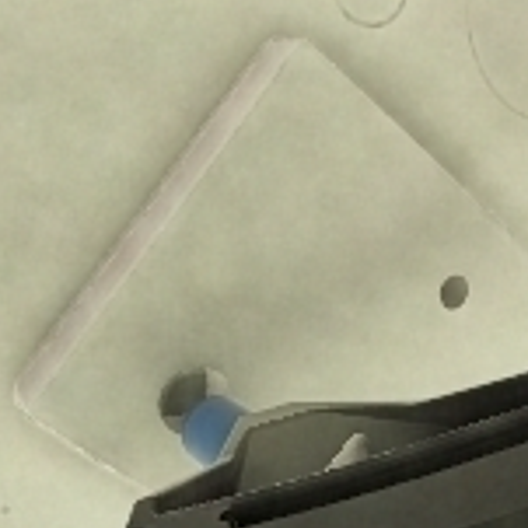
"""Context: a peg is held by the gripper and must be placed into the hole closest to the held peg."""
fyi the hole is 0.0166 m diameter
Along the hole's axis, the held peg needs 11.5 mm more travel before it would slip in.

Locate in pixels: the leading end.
(215, 430)
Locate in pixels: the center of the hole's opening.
(194, 401)
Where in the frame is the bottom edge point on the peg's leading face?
(216, 464)
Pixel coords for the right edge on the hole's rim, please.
(228, 397)
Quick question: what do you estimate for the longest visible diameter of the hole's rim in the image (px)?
74
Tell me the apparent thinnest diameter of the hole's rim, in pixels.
64
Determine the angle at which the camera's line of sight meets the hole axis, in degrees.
28
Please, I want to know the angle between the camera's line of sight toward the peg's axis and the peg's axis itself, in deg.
26
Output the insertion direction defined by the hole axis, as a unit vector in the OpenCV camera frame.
[-0.37, -0.03, 0.93]
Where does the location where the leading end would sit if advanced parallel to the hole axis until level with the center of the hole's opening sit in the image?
(196, 413)
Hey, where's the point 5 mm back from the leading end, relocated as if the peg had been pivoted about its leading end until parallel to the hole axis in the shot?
(224, 437)
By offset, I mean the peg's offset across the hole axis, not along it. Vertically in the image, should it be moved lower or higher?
Higher
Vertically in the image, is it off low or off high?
Low
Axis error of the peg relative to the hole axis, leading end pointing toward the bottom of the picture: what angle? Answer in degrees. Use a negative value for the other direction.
5
